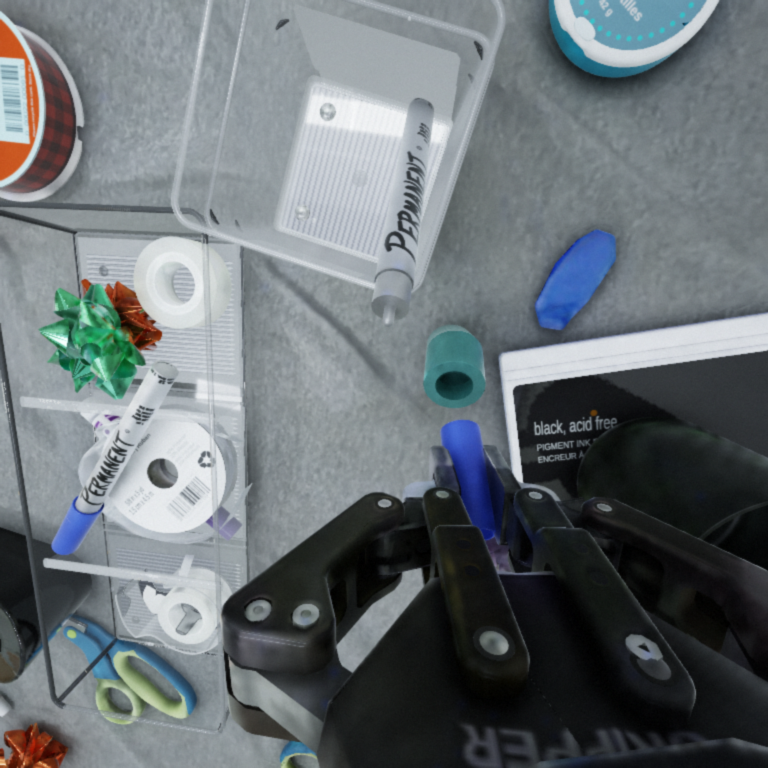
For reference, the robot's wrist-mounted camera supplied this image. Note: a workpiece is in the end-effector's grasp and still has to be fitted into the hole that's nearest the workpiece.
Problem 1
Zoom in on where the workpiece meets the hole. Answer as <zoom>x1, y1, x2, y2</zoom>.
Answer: <zoom>320, 310, 580, 570</zoom>
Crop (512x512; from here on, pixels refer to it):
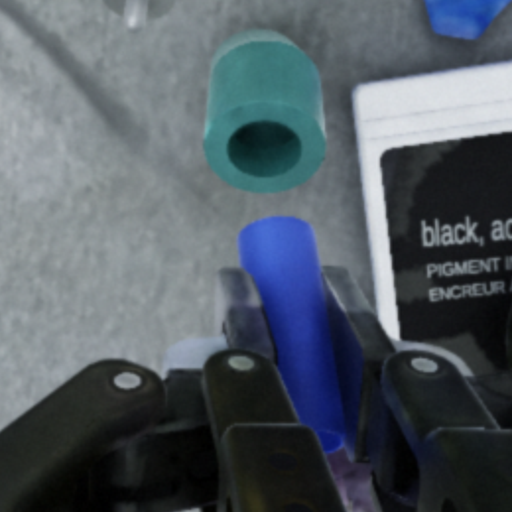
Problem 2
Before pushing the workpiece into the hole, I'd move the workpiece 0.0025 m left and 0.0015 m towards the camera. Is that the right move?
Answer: No. Swing the workpiece's back end 7 degrees left and 11 degrees towards the camera, pivoting on its leading end. Then make that move, and push it straight in.
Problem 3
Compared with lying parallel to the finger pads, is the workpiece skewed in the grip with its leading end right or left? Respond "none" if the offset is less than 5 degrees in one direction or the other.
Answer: none
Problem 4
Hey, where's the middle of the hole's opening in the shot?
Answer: (264,149)
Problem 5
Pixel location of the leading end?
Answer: (275,237)
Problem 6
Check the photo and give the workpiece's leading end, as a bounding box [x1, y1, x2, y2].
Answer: [236, 215, 315, 257]
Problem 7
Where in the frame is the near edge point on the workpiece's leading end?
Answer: (276,215)
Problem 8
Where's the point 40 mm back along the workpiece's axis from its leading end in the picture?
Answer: (302,417)
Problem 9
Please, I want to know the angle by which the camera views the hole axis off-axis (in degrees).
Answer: 40 degrees
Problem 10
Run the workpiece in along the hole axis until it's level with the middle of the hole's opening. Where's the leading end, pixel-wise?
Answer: (274,154)
